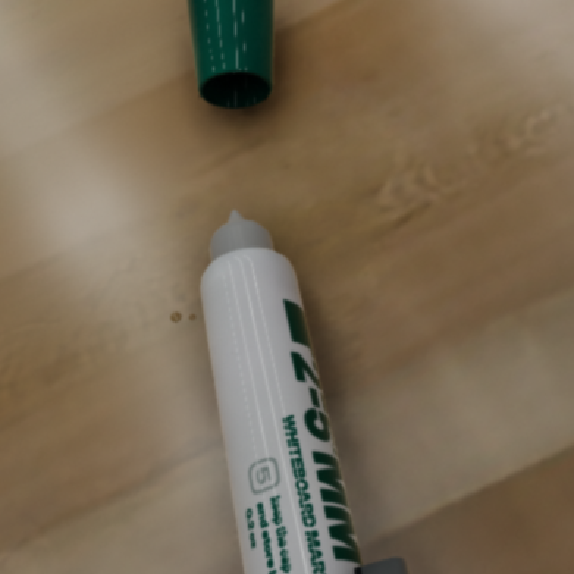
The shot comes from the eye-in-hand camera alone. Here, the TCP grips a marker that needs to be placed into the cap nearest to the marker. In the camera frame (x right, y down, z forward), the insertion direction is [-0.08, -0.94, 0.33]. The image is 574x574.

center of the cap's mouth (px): [235, 90]
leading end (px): [234, 212]
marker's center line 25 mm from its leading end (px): [255, 318]
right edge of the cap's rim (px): [269, 89]
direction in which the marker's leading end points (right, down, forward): [-0.20, -0.79, 0.59]
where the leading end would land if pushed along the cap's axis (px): [227, 92]
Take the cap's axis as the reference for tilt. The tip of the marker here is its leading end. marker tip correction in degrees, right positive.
6
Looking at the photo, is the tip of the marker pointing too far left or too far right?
It's pointing too far left.
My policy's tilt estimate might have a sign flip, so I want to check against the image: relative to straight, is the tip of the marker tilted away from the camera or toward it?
The tip is tilted away from the camera.
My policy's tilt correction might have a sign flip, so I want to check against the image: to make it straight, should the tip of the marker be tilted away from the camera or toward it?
The tip should be tilted toward the camera.
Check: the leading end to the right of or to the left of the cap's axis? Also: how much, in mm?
1.6 mm left
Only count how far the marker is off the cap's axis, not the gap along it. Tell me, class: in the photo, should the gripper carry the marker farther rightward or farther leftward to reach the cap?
It should carry it farther rightward.
